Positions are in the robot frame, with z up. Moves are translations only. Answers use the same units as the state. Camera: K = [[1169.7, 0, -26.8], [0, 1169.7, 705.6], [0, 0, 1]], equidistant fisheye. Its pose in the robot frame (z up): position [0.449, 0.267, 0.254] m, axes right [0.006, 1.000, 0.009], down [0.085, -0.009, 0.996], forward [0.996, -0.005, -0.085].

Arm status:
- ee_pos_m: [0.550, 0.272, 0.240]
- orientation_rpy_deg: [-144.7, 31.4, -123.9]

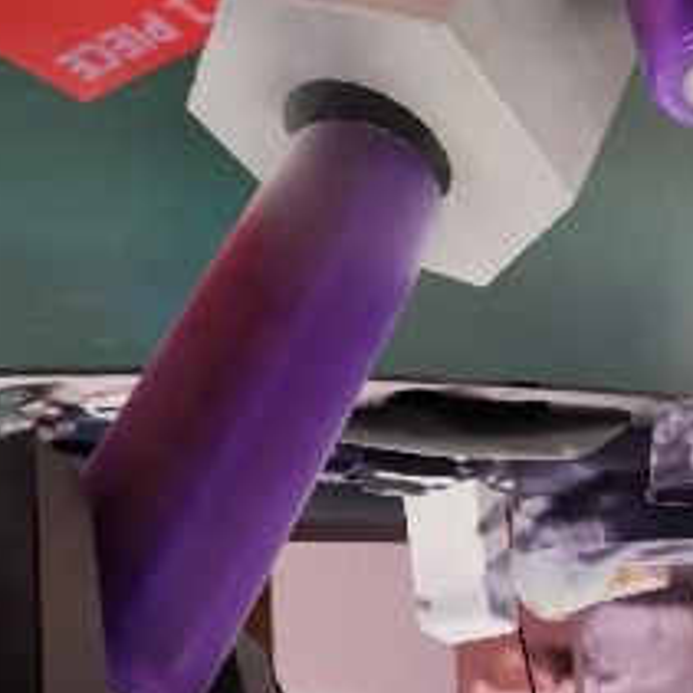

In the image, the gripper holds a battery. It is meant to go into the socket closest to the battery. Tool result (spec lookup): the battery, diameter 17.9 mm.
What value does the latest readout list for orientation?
[-144.7, 31.4, -123.9]
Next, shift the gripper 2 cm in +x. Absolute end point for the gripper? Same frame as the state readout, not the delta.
[0.570, 0.272, 0.240]
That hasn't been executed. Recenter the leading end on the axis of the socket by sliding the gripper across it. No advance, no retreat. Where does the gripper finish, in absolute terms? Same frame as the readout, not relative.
[0.548, 0.270, 0.239]
